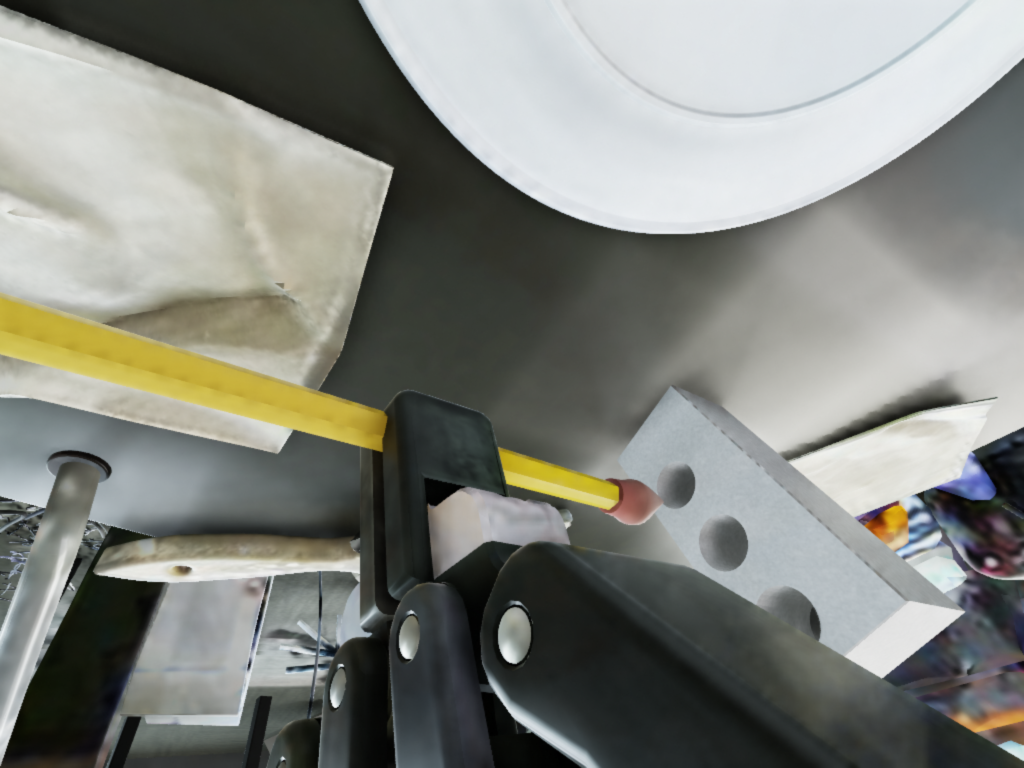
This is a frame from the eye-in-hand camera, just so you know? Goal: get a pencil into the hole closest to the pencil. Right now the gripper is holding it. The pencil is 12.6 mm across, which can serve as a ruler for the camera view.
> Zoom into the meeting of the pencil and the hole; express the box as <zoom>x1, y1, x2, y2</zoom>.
<zoom>520, 360, 820, 660</zoom>
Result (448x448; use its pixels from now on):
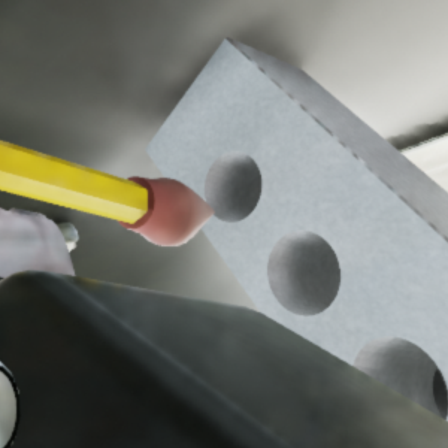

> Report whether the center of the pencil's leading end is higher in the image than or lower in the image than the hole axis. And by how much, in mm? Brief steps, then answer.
Leading end at (201, 221), hole at (302, 272)
Gap along the axis ≈ 32.8 mm
Pushed straight in, it lands at (306, 248)
Its miss has a component of 24.4 px up in the image
Scale that way ≈ 4.69 px/mm
Offset = 24.4 / 4.69 = 5.2 mm
=> 5.2 mm higher

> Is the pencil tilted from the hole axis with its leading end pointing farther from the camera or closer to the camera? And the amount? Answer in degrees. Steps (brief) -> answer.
If it were straight, the pencil would be seen about 43° from end-on
It's seen about 34° from end-on
Its back end leans 43 - 34 = 9° closer to the camera, so its leading end points farther from the camera
=> 9° farther

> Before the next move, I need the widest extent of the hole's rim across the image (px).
86

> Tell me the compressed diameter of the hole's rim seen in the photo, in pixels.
72

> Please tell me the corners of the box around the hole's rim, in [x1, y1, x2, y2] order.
[267, 230, 340, 315]

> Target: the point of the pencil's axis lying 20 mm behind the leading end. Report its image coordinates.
(137, 203)

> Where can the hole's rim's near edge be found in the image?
(340, 282)

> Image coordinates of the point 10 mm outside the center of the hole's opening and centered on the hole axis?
(272, 265)

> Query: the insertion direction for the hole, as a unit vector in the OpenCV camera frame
[0.84, 0.30, 0.45]

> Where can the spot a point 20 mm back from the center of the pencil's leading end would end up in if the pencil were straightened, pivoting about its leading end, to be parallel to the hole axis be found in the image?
(125, 202)
